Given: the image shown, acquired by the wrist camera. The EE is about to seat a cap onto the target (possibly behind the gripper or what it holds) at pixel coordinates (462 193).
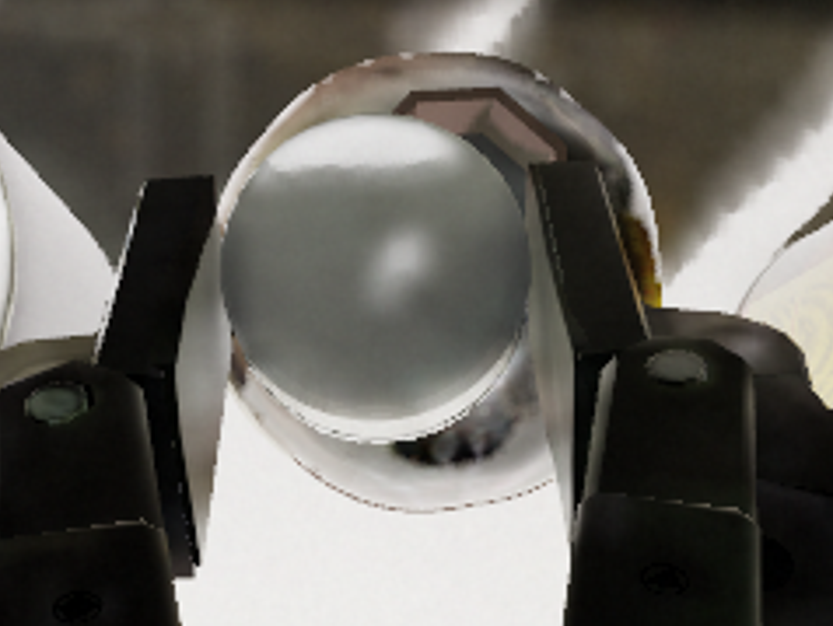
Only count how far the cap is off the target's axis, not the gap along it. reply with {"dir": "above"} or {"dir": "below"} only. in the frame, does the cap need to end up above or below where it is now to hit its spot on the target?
{"dir": "above"}

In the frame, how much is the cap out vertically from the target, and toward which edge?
12.4 mm, toward the bottom edge

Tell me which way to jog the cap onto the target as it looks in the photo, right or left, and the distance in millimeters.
Right, 9.1 millimeters

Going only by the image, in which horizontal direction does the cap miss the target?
Leftward
